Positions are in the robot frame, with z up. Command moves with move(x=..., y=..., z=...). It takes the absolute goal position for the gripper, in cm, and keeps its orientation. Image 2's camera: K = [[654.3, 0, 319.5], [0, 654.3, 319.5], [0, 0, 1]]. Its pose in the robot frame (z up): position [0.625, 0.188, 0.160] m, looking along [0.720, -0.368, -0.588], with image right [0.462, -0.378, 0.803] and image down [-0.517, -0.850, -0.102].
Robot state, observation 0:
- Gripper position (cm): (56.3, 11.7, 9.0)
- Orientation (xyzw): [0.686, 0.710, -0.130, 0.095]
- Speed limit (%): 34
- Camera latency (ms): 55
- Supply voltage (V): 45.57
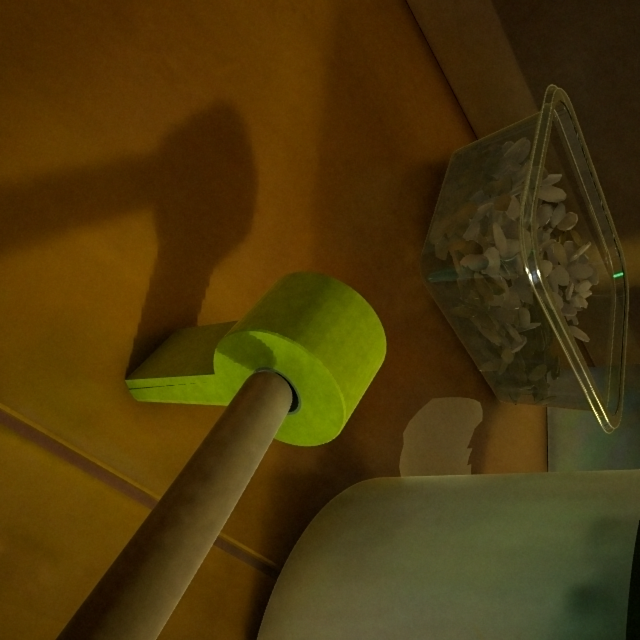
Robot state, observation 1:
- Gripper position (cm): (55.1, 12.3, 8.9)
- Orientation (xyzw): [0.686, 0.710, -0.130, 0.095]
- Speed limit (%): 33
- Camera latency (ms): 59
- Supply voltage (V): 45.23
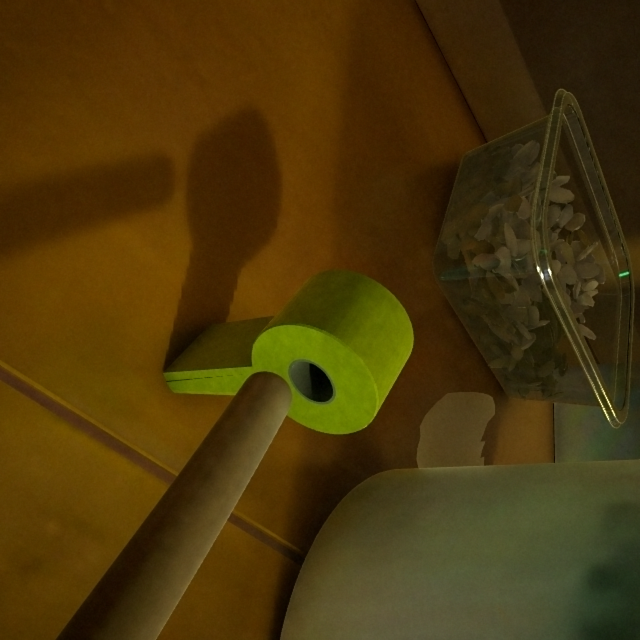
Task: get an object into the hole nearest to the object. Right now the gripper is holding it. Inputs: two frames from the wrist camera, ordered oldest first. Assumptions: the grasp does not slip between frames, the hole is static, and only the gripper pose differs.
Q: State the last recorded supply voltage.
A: 45.23 V

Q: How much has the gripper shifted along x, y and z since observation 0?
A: (-1.2, 0.6, -0.1)

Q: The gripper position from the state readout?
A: (55.1, 12.3, 8.9)

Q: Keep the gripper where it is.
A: move(x=55.1, y=12.3, z=8.9)
